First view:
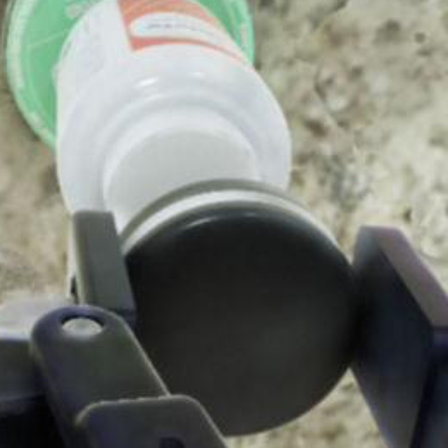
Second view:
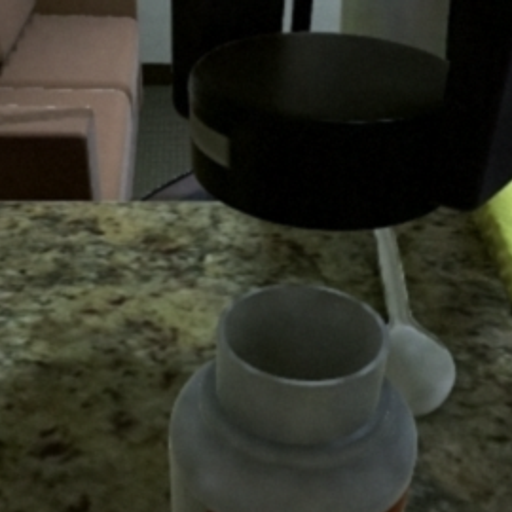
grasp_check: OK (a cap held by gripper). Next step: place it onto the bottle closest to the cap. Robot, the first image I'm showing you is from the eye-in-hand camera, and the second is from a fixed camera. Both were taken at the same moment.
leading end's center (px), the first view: (220, 289)
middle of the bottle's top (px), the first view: (187, 204)
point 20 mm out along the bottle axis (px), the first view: (200, 244)
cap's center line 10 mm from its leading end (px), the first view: (230, 318)
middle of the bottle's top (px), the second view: (303, 329)
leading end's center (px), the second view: (323, 167)
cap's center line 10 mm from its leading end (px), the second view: (329, 101)
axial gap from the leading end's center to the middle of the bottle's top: 32.9 mm
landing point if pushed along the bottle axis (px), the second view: (304, 340)
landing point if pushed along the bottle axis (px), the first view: (195, 216)
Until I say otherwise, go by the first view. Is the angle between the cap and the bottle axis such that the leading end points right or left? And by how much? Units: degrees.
right, 0.6 degrees
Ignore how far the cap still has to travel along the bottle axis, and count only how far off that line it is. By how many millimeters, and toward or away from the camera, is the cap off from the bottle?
3.0 mm away from the camera.
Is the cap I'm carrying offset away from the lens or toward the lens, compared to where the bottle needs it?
It's offset away from the lens.
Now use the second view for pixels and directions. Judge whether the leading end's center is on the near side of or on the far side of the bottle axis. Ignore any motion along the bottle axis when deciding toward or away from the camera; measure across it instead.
near side
